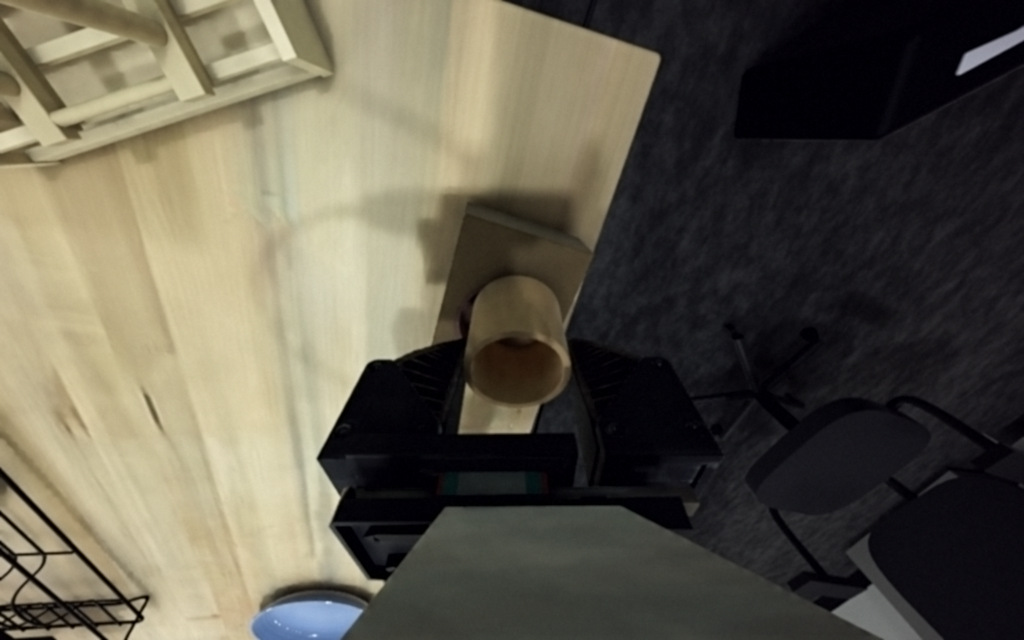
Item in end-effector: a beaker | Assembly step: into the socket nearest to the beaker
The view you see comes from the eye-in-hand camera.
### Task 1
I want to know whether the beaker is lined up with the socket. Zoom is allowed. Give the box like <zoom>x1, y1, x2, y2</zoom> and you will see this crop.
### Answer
<zoom>420, 180, 620, 380</zoom>
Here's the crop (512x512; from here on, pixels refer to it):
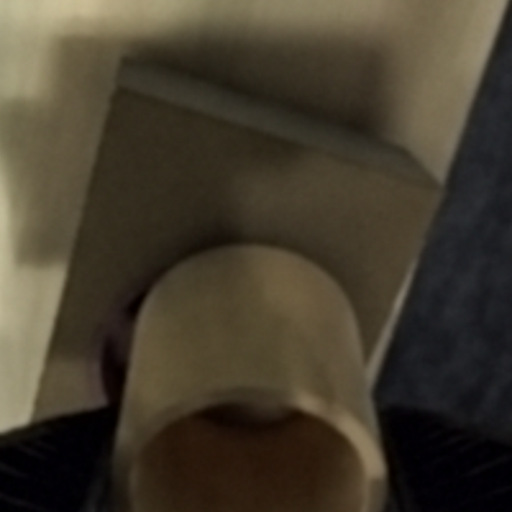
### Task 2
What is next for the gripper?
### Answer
Tilt the beaker's rear end 6° right and 6° toward the camera, pivoting on its leading end. Shift the beaker 11.4 mm left and 10.4 mm away from the camera. Then guide it straight in.
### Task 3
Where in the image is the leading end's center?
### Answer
(246, 341)
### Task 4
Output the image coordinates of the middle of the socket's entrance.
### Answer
(208, 371)
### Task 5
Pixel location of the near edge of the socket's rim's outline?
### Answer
(192, 273)
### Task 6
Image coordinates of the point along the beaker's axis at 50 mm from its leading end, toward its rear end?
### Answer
(248, 472)
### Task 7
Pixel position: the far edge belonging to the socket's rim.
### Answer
(222, 458)
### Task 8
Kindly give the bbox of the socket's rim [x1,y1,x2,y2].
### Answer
[100, 272, 314, 459]
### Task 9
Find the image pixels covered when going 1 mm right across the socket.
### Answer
3.6
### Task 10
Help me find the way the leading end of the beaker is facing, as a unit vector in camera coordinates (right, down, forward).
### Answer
[0.00, -0.59, 0.81]
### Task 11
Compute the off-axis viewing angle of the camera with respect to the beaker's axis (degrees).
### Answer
35°
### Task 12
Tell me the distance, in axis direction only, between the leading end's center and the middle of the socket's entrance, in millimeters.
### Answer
4.9 mm
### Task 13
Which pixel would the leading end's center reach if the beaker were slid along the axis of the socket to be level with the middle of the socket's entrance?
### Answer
(244, 332)
